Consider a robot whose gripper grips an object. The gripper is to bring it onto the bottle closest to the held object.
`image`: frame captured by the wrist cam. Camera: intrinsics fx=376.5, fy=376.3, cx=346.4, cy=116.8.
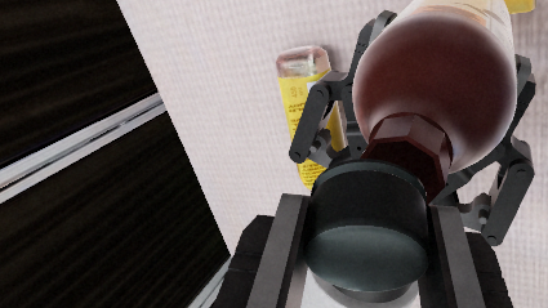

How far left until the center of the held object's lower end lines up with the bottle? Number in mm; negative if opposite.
-5.2
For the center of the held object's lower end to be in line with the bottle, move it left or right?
right
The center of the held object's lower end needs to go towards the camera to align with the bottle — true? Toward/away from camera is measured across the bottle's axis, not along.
yes
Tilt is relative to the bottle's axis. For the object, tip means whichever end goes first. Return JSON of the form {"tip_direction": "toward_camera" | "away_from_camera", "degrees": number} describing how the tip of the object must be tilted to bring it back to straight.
{"tip_direction": "away_from_camera", "degrees": 8}
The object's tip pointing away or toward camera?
toward
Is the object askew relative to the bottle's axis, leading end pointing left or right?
left
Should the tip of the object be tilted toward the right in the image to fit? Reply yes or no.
yes
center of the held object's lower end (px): (368, 199)
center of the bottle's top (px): (400, 173)
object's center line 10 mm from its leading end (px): (366, 232)
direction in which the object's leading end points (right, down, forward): [0.08, -0.63, 0.77]
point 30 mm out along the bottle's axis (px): (369, 258)
